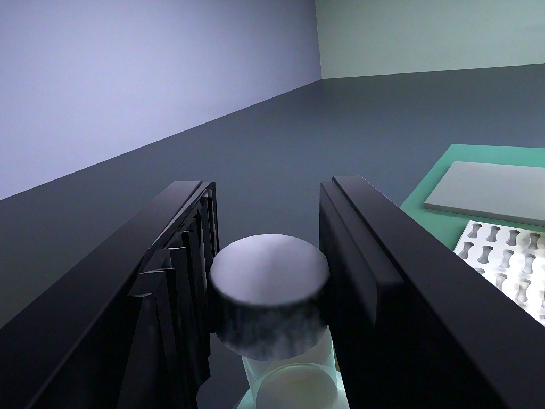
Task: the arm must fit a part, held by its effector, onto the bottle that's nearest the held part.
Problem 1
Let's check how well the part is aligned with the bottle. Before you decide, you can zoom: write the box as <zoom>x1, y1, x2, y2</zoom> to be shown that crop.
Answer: <zoom>150, 159, 400, 409</zoom>
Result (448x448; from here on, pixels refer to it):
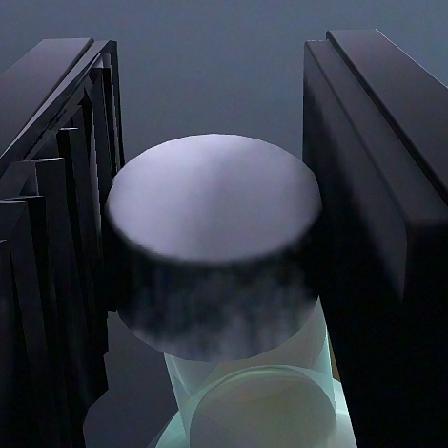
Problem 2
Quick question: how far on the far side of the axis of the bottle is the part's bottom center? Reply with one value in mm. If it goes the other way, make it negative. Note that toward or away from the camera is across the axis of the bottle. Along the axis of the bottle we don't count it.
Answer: -2.8
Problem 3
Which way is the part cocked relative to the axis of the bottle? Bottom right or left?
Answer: left
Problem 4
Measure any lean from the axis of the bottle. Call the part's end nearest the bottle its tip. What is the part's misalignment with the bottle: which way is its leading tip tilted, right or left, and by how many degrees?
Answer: Left, 8.0 degrees
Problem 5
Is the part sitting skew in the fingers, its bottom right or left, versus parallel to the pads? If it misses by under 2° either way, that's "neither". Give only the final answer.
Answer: neither
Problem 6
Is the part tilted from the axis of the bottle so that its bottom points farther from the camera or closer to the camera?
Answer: farther
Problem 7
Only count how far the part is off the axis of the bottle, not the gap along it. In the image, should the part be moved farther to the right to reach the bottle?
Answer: Yes
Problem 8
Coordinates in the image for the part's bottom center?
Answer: (215, 281)
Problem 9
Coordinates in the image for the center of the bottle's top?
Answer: (243, 327)
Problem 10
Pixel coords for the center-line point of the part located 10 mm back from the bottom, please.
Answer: (214, 215)
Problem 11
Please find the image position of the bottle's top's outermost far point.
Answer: (230, 271)
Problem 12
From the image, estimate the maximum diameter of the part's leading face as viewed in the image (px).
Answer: 207
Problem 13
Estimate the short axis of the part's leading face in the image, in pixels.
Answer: 152
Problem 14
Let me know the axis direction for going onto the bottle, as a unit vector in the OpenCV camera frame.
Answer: [0.16, 0.89, 0.43]
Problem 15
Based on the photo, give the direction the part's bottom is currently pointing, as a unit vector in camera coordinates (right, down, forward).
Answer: [0.01, 0.90, 0.44]
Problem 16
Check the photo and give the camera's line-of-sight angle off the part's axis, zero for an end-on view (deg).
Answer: 46.1
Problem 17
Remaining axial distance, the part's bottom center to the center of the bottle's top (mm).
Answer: 11.4 mm
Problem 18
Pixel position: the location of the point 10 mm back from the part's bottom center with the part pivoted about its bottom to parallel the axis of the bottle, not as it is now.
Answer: (202, 216)
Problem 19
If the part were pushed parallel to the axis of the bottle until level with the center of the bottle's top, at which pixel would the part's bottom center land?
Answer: (229, 347)
